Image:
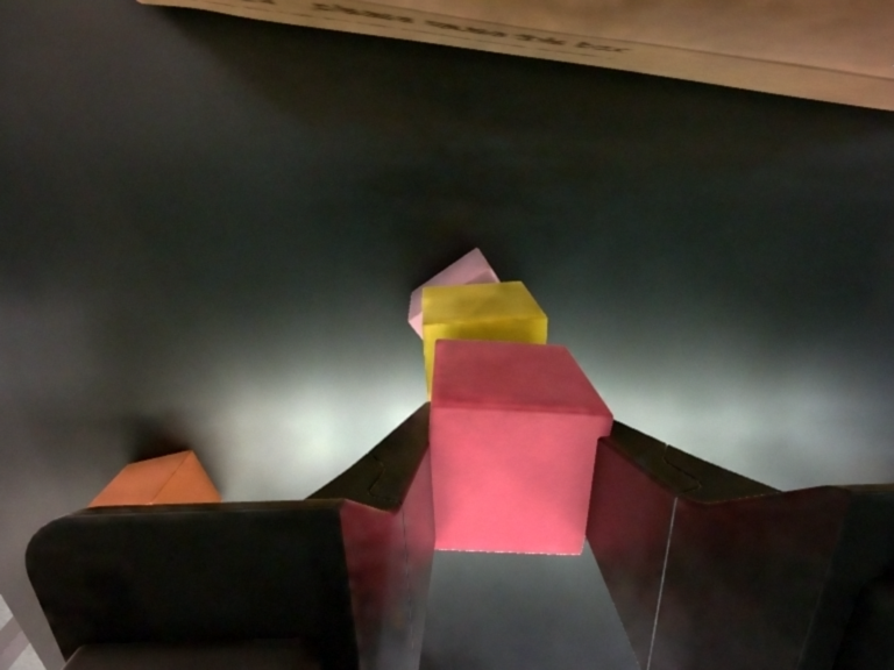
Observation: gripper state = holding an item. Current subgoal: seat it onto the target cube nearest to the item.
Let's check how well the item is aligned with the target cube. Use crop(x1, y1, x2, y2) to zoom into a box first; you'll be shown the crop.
crop(330, 230, 630, 530)
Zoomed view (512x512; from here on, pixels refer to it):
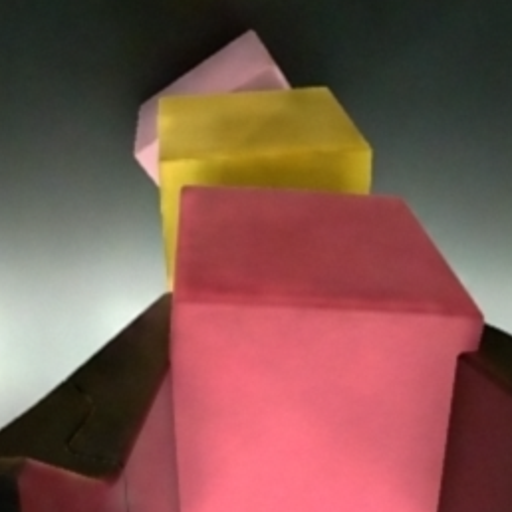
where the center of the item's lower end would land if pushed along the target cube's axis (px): (274, 269)
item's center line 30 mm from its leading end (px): (305, 411)
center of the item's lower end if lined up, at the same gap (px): (272, 267)
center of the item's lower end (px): (279, 289)
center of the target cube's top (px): (267, 248)

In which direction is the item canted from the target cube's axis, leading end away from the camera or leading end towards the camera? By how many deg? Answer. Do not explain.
away, 3°

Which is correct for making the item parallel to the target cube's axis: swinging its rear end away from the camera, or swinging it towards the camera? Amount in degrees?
away, 3°

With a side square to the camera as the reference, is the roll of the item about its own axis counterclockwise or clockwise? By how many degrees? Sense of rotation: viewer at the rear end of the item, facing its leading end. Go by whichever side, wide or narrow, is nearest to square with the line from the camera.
clockwise, 17°
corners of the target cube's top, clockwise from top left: (156, 159), (374, 146), (364, 326), (170, 339)

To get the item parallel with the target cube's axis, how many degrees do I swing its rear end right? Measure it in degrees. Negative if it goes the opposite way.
2

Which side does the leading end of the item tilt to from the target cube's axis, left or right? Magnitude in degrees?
right, 2°
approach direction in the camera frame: [-0.05, -0.40, 0.92]
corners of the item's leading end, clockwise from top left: (178, 180), (405, 194), (369, 386), (166, 375)

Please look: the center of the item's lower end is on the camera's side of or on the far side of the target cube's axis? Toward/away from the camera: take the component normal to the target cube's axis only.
far side

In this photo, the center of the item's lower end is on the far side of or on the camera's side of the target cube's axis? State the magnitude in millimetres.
far side, 4.5 mm
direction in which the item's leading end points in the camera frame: [0.00, -0.36, 0.93]

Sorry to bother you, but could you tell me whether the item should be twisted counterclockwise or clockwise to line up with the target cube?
Counterclockwise
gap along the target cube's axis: 6.3 mm
